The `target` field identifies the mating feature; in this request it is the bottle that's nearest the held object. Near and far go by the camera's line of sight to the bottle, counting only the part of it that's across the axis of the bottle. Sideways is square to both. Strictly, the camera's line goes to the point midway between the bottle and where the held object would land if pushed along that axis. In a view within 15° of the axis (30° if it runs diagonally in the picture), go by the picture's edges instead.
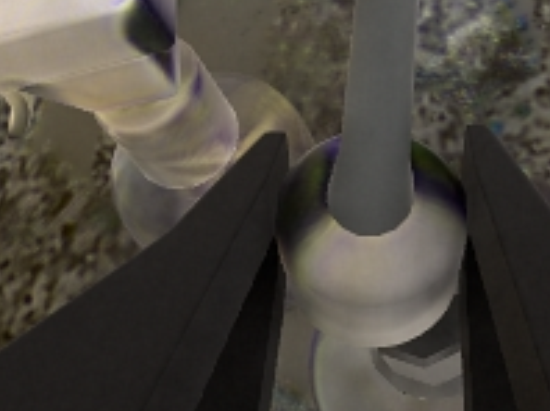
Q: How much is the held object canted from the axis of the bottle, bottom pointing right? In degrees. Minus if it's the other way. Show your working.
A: Bottom at [373, 265]
50 mm back along its center line: [365, 73]
If it were straight, that would be at [275, 87]
The difference has a component of 87.5 px right
At about 10.51 px/mm, that's 87.5 / 10.51 = 8.3 mm
Its rear end leans asin(8.3 / 50) = 10° that way, so its bottom points left
Answer: -10
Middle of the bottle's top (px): [421, 307]
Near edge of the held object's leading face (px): [410, 340]
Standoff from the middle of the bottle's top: 16.9 mm
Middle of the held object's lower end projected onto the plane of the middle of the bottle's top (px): [392, 300]
